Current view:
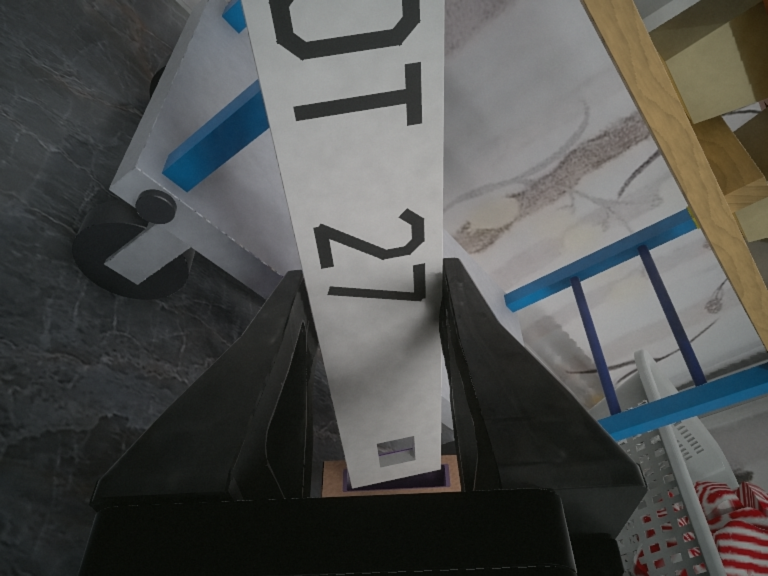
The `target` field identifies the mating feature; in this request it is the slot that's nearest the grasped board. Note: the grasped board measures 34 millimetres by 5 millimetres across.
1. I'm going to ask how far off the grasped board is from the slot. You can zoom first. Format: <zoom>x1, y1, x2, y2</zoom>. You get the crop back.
<zoom>270, 246, 600, 576</zoom>
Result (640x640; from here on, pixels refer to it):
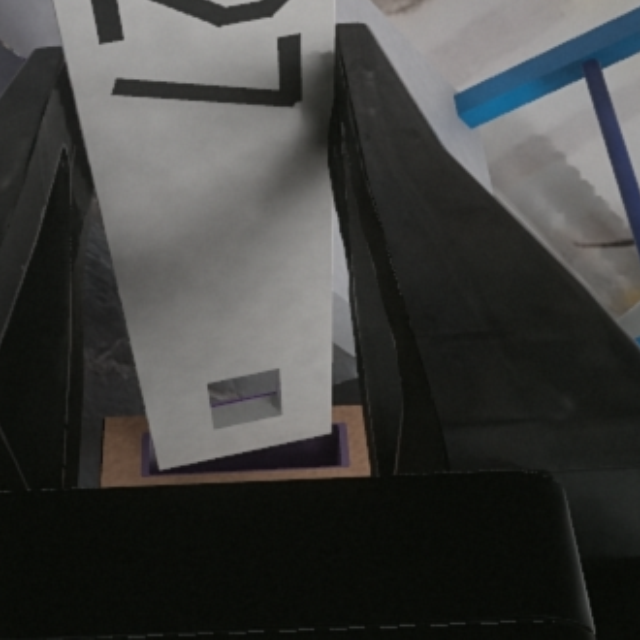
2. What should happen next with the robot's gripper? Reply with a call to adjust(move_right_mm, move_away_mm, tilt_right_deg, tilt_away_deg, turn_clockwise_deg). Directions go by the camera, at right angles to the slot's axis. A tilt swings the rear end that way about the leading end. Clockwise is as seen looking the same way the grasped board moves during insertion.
adjust(0.0, 0.2, -1, -1, 10)
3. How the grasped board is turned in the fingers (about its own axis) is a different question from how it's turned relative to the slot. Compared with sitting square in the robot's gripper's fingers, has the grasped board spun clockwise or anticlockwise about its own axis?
anticlockwise
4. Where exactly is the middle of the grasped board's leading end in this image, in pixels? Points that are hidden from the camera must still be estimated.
[243, 440]
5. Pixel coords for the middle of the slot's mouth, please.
[244, 449]
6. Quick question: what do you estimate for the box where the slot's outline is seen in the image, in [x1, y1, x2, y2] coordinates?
[148, 424, 342, 475]
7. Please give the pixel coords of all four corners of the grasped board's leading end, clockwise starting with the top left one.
[154, 447], [325, 410], [331, 433], [158, 471]
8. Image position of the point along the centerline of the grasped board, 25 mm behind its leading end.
[236, 374]
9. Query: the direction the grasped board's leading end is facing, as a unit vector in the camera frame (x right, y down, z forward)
[0.06, 0.69, 0.72]
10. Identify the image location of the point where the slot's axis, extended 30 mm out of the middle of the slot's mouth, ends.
[233, 374]
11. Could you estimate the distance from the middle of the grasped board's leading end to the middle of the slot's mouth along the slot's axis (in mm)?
4
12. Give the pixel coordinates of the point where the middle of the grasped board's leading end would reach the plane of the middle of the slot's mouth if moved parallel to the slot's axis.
[244, 450]
